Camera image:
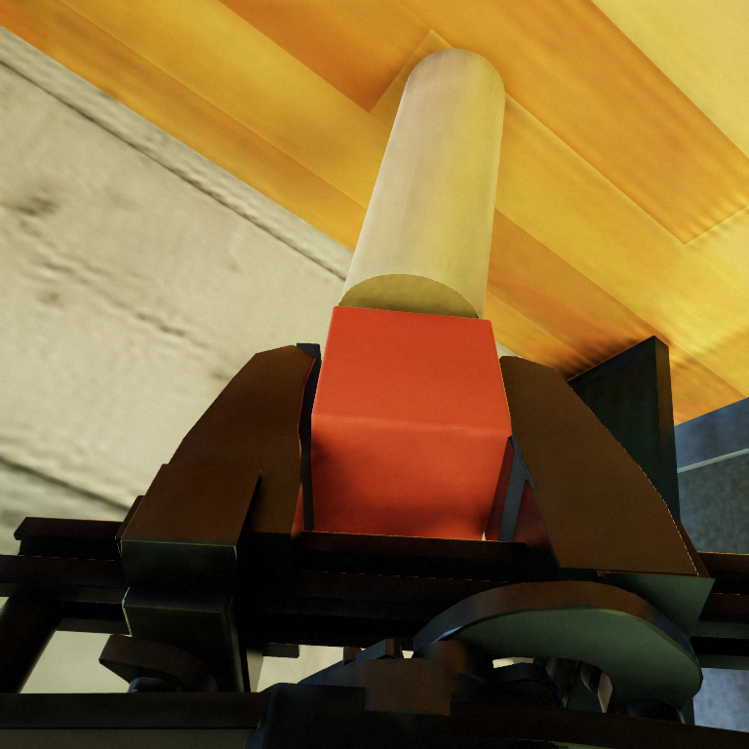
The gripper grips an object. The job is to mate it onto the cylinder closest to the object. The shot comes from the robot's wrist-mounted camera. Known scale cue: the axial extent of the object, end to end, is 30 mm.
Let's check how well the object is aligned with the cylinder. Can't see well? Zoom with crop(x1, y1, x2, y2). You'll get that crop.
crop(220, 210, 590, 580)
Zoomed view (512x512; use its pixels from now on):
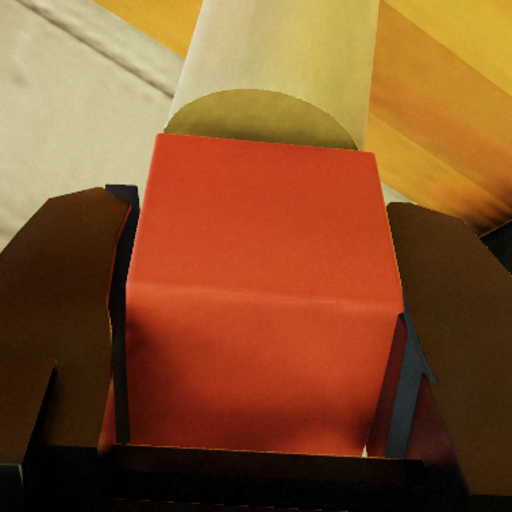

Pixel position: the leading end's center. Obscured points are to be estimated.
(254, 228)

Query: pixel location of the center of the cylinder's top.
(259, 163)

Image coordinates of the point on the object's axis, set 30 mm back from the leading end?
(252, 386)

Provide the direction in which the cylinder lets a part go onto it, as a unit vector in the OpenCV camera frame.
[0.18, -0.79, 0.59]

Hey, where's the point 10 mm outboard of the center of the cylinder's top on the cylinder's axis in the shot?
(248, 217)

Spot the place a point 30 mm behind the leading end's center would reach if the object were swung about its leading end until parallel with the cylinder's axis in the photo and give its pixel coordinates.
(216, 422)

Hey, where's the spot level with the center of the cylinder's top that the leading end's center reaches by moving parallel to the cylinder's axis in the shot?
(262, 186)

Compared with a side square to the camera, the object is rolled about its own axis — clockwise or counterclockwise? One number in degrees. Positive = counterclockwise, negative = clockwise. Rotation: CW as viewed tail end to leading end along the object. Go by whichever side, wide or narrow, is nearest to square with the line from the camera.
-6

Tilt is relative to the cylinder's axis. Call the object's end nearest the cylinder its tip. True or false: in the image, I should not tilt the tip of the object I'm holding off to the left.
True

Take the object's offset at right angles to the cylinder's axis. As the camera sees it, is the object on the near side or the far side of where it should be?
the far side

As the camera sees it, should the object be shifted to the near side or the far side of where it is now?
the near side

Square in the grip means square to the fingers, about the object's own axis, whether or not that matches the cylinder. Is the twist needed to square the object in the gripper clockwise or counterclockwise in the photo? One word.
counterclockwise

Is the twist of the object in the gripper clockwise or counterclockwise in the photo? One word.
clockwise

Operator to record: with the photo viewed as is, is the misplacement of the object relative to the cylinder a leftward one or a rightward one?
Rightward

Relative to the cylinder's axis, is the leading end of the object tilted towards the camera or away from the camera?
Away

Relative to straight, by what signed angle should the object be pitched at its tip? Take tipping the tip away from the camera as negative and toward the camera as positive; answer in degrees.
+17°
